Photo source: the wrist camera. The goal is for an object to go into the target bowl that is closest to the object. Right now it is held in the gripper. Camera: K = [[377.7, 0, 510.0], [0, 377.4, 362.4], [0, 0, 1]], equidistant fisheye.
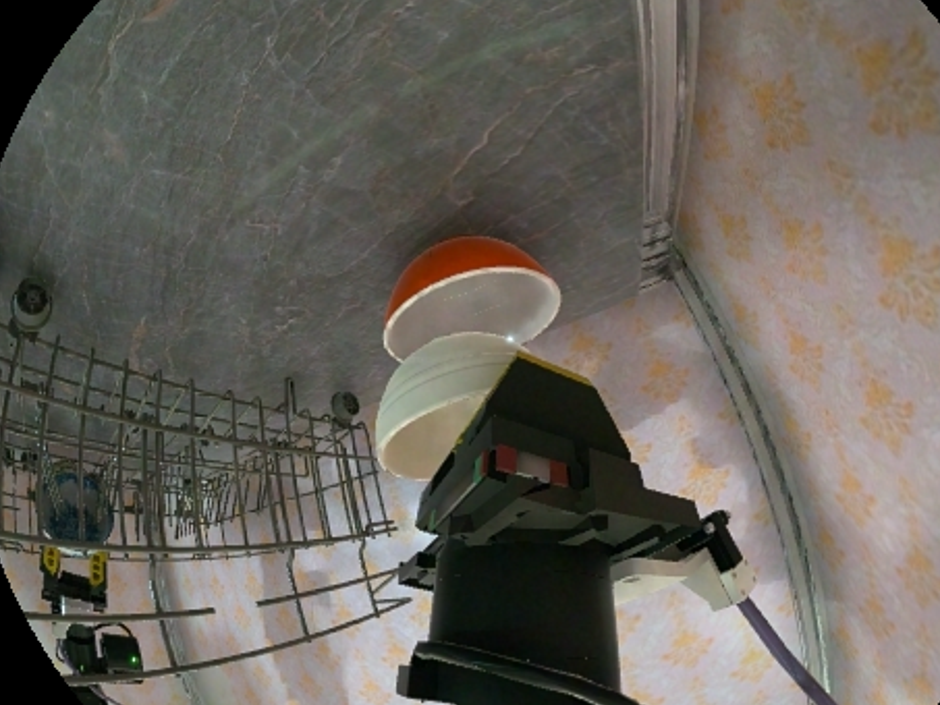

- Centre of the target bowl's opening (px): [475, 327]
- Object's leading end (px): [453, 356]
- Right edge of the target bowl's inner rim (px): [557, 305]
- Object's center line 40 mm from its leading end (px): [468, 409]
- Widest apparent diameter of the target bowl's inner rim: 173 px
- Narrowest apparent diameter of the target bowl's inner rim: 83 px
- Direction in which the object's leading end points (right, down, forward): [-0.29, -0.80, 0.53]
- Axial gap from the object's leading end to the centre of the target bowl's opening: 11 mm
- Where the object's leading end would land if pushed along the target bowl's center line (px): [449, 342]
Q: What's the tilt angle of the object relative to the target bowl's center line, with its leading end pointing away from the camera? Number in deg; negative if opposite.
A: 11.2
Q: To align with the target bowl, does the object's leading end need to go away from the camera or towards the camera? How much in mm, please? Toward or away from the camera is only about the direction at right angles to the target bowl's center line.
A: Can't tell exactly from this view: probably between 17 mm towards and 5 mm towards. A closer look or another angle would help.
